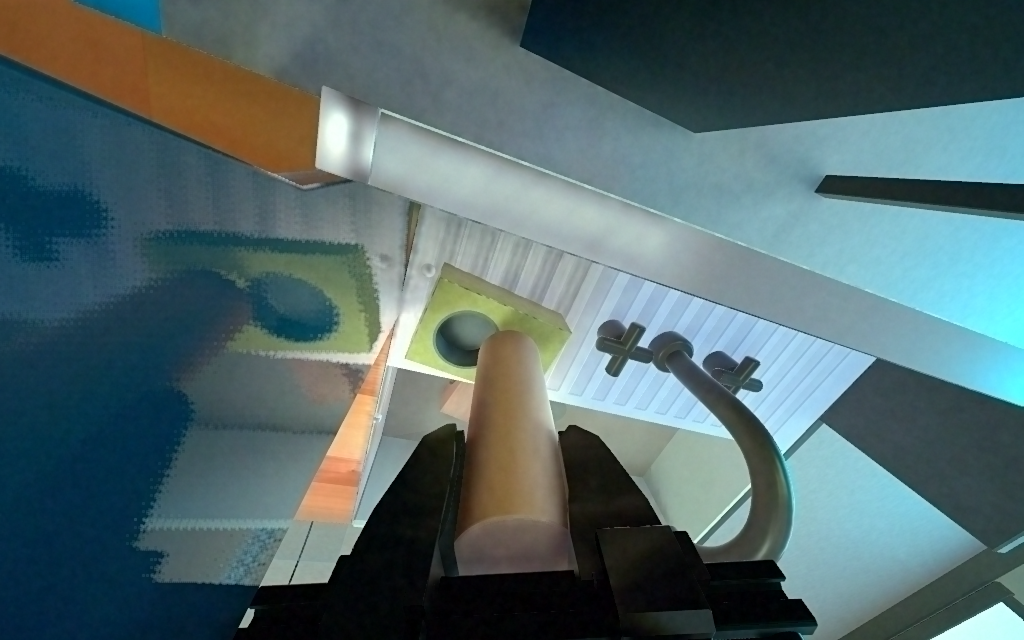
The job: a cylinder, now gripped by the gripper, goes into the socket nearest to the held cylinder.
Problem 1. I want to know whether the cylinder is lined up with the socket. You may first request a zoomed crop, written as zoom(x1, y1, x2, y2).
zoom(290, 220, 710, 640)
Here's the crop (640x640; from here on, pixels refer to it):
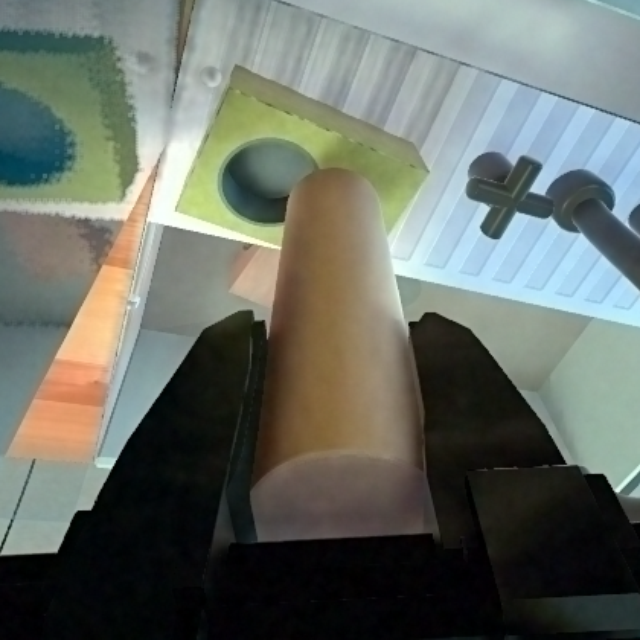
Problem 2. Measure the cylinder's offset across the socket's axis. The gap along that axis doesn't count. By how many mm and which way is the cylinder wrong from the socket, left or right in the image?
20.1 mm right
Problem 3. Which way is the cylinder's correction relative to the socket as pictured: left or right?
Left
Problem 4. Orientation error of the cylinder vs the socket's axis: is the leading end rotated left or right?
right
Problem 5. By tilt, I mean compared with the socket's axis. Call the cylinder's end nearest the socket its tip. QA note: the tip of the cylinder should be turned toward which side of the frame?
Left
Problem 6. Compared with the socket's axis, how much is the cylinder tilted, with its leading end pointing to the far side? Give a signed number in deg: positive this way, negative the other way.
4
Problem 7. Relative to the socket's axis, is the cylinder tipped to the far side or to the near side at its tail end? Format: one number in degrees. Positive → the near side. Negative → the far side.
4
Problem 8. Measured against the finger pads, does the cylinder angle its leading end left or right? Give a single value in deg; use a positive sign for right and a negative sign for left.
0
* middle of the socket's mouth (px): [270, 184]
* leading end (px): [333, 209]
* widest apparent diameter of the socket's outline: 96 px
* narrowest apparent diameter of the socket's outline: 82 px
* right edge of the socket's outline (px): [317, 181]
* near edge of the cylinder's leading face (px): [332, 167]
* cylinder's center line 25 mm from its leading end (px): [335, 256]
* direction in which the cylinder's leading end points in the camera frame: [-0.03, -0.40, 0.92]
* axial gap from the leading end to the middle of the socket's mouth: 17.9 mm
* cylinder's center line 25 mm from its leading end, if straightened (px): [342, 261]
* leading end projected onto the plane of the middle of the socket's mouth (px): [328, 180]
